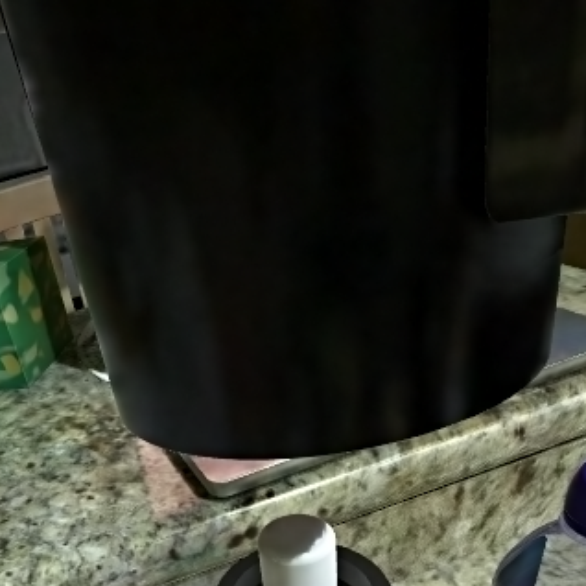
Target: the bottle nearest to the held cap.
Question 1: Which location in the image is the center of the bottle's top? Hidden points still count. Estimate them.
[296, 533]
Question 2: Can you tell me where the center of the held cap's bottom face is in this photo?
[314, 362]
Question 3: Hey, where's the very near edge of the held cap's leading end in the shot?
[324, 456]
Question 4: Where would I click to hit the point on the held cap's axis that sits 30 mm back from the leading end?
[287, 72]
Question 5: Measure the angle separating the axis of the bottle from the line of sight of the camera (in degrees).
51 deg
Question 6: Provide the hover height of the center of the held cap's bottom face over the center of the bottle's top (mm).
27 mm
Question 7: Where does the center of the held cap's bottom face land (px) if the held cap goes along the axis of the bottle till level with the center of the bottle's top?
[320, 527]
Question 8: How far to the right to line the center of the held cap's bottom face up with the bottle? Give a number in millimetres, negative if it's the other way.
-4
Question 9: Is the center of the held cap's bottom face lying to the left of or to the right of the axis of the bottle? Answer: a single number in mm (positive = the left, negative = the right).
-4
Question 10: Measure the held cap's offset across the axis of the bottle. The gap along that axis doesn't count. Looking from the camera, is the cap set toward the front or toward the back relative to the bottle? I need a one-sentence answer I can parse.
It is set toward the back.
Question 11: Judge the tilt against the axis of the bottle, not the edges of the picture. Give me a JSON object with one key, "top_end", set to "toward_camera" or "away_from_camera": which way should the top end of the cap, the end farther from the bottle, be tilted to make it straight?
{"top_end": "toward_camera"}
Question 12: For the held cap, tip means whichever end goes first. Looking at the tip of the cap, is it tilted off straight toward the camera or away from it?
Toward
